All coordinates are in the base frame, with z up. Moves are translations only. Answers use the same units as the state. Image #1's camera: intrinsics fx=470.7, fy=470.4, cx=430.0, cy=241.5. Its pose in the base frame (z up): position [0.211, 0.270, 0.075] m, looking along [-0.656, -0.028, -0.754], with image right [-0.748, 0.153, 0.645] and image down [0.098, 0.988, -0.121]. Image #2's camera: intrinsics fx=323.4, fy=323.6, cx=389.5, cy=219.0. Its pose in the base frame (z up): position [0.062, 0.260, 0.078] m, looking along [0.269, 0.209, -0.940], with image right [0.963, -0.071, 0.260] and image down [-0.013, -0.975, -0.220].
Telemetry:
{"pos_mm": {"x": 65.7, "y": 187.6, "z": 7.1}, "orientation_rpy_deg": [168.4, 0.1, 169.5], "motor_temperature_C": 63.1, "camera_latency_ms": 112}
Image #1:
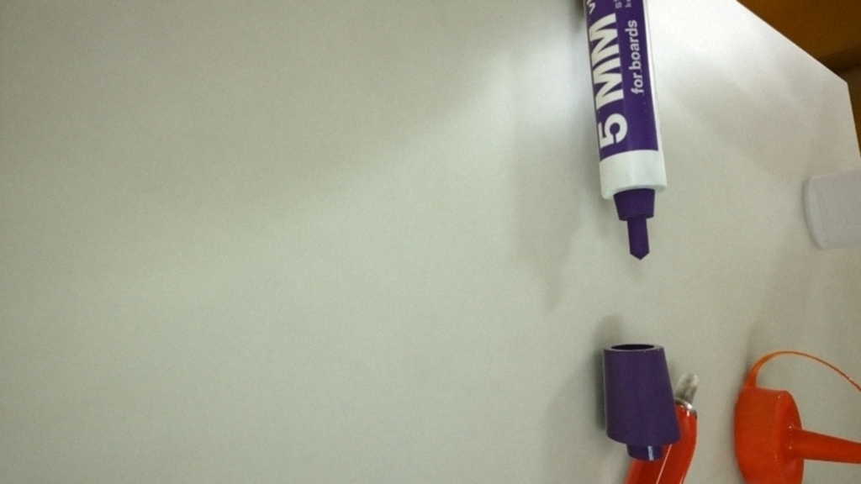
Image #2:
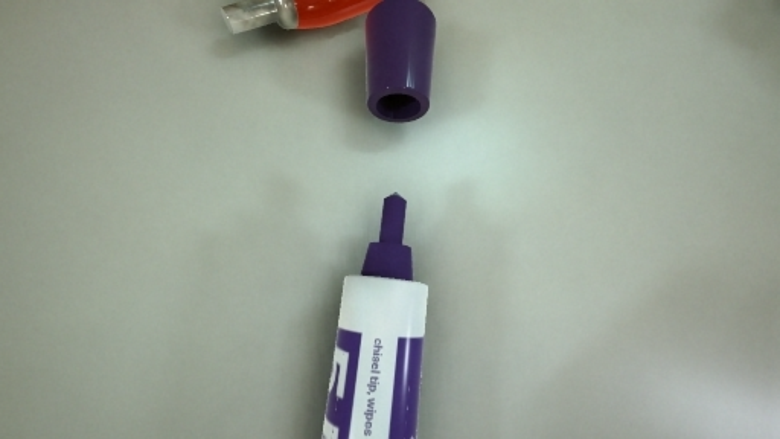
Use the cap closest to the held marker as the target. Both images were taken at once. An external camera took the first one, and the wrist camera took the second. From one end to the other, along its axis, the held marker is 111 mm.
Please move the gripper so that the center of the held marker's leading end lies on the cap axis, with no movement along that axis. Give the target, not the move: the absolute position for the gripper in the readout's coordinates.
{"x": 66.9, "y": 187.5, "z": 2.4}
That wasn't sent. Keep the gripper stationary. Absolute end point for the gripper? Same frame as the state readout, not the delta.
{"x": 65.7, "y": 187.6, "z": 7.1}
